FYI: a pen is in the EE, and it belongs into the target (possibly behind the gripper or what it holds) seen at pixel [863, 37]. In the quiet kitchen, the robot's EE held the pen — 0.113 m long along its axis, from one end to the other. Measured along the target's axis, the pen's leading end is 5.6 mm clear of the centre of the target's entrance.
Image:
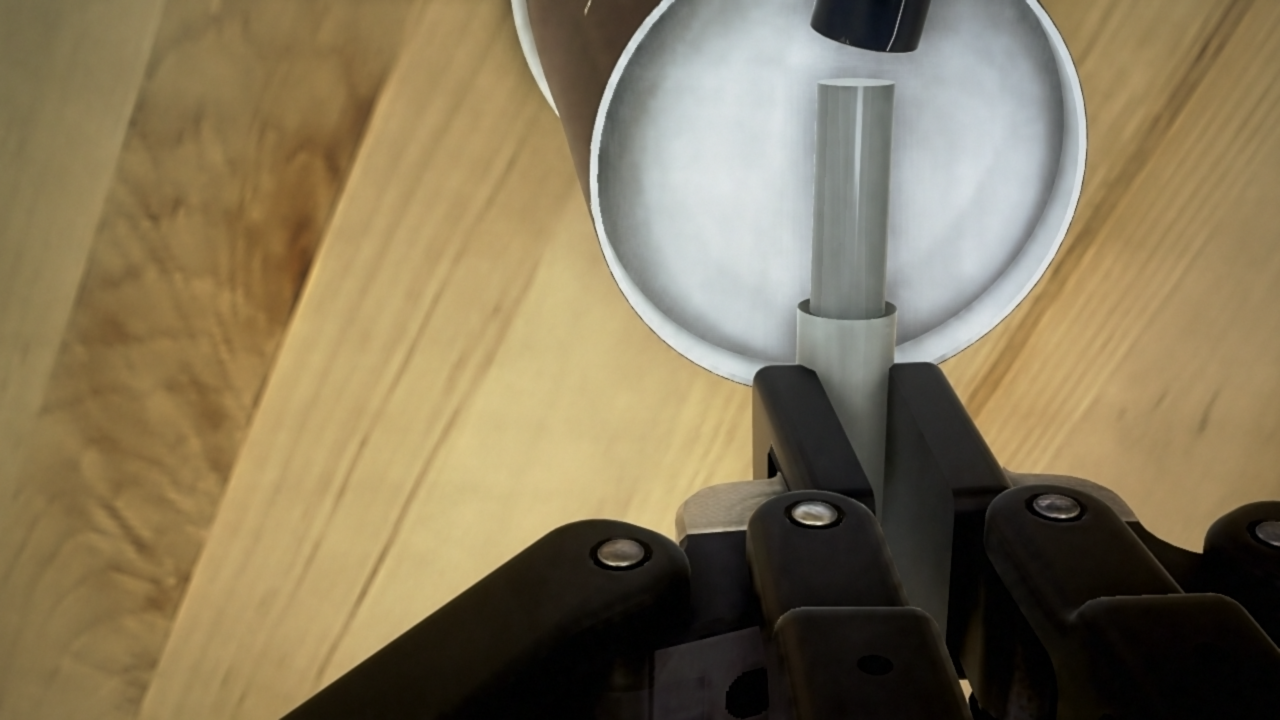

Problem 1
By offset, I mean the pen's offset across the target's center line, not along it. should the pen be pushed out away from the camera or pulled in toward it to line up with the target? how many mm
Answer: pulled in toward the camera, 1.9 mm

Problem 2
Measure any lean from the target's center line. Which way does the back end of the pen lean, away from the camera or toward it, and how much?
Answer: Toward the camera, 8 degrees.

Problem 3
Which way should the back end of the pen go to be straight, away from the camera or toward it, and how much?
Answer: Away from the camera, 8 degrees.

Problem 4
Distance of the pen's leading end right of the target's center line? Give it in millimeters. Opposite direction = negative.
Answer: 0.4

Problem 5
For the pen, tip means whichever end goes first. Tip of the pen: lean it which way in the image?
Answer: Right

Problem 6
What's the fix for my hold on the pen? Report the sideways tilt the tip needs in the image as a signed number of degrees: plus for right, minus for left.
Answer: 12°
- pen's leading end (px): (855, 82)
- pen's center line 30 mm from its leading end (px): (846, 333)
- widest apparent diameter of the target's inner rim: 93 px
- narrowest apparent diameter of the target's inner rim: 20 px
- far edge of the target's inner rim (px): (865, 27)
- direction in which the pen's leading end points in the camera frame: [-0.01, -0.96, -0.29]
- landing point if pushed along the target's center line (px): (867, 34)
